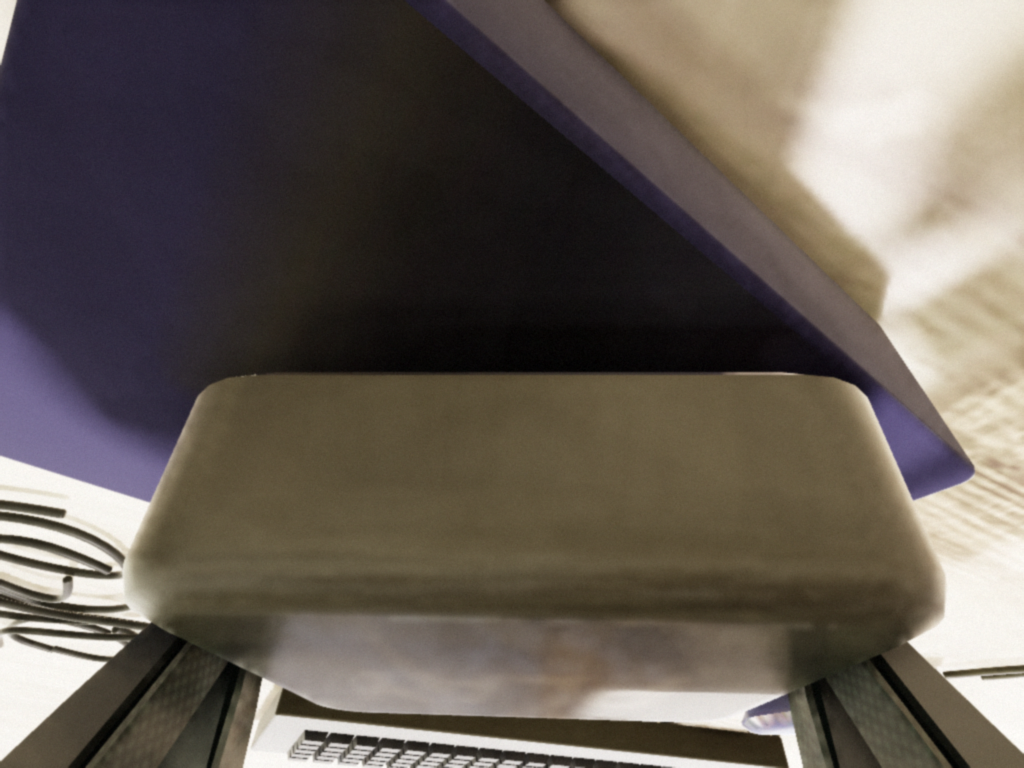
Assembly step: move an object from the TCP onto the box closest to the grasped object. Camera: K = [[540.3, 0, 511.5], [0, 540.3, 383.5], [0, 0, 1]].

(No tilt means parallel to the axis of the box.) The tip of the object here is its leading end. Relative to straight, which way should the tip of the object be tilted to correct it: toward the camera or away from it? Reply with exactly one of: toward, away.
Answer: away
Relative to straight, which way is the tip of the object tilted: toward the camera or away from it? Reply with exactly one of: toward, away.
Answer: toward
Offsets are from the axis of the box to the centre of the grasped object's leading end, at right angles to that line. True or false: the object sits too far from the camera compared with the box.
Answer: False
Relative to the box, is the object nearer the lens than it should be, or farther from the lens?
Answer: Nearer
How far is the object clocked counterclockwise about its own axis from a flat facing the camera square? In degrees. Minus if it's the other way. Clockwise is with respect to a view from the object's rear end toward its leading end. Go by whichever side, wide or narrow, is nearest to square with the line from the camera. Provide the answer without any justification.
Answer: +1.0
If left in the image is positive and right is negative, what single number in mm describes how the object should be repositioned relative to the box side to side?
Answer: +17.3 mm
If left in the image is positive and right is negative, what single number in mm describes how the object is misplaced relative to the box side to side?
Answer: -17.3 mm
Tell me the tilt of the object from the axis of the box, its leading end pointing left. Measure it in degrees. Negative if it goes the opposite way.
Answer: +1.3
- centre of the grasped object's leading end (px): [525, 503]
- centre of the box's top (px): [438, 453]
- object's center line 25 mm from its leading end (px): [523, 655]
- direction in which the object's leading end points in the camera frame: [0.03, -0.79, 0.62]
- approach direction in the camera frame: [0.04, -0.72, 0.70]
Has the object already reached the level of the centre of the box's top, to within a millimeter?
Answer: no
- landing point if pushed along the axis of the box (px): [527, 451]
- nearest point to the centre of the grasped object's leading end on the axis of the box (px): [429, 504]
